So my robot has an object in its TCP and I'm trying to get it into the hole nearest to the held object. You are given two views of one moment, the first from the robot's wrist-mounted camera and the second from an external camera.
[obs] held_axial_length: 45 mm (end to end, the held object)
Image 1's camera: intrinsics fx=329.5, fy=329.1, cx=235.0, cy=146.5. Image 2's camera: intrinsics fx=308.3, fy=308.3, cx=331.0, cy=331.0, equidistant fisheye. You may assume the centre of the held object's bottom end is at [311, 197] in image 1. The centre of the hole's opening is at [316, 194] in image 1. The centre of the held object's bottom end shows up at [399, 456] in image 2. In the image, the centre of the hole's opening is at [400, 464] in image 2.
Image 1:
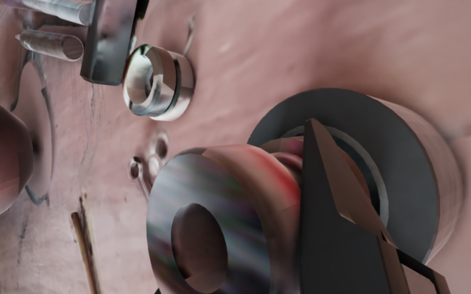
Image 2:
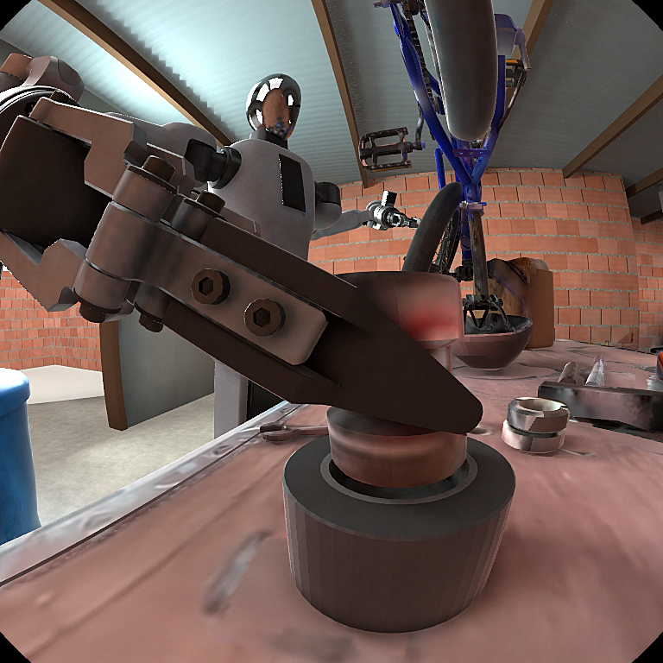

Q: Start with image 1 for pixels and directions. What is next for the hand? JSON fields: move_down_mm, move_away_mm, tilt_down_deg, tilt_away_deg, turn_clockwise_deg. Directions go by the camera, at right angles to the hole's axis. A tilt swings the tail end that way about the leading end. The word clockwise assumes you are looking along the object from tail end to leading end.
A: {"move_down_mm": -0.3, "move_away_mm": -0.3, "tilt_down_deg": 0, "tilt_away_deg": 1, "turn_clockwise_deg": 0}
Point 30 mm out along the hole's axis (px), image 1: [248, 209]
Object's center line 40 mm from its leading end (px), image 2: [402, 299]
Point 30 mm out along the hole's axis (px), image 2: [404, 350]
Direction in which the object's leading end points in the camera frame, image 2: [0.02, 1.00, 0.06]
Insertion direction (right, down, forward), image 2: [0.01, 1.00, 0.04]
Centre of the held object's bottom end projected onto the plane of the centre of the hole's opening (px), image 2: [398, 463]
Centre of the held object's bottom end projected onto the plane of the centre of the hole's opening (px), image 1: [315, 196]

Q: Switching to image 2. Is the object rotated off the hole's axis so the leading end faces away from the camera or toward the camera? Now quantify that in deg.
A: Away, 1°

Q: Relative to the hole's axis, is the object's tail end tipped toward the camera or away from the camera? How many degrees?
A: Toward, 1°
